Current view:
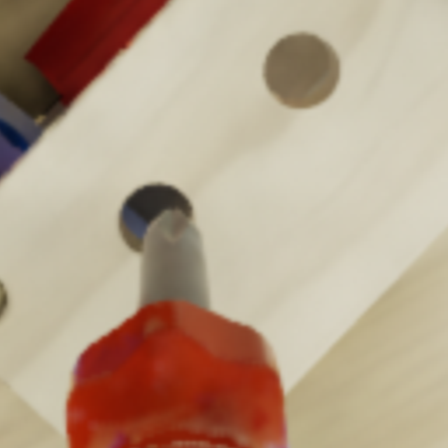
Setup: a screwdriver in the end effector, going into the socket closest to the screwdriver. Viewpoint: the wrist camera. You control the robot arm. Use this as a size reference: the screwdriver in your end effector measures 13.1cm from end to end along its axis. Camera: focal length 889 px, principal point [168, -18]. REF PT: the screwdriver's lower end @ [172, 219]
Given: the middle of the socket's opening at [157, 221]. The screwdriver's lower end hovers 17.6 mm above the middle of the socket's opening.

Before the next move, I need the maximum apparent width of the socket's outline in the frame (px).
76 px

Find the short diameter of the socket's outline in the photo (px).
74 px

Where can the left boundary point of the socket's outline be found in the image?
[119, 224]

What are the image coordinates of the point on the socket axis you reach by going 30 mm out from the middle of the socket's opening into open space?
[160, 282]

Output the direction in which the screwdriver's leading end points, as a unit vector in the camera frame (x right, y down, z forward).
[-0.01, -0.13, 0.99]

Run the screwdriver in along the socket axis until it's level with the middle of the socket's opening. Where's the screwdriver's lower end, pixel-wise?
[169, 190]

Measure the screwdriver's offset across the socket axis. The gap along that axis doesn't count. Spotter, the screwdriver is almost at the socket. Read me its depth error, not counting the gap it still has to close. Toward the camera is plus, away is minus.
+5.9 mm

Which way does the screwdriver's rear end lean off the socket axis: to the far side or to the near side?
Far side

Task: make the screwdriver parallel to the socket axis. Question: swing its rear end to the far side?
No

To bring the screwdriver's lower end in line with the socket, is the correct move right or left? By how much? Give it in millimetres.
Left, 2.8 mm

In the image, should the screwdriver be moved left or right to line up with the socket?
Left

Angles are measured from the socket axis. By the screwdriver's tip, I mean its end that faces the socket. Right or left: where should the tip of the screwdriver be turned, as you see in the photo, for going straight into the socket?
left

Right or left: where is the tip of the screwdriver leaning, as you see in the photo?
right
